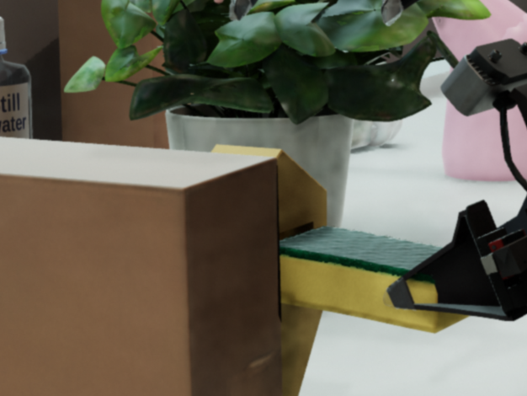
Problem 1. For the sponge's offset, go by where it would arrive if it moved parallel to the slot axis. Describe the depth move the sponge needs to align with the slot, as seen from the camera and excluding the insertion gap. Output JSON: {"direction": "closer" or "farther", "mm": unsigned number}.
{"direction": "closer", "mm": 4}

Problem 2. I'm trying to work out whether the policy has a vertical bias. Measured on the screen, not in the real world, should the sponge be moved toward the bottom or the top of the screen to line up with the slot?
Bottom

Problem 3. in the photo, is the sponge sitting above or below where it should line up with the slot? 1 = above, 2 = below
1

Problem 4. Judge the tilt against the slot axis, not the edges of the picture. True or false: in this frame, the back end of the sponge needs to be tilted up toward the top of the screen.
True
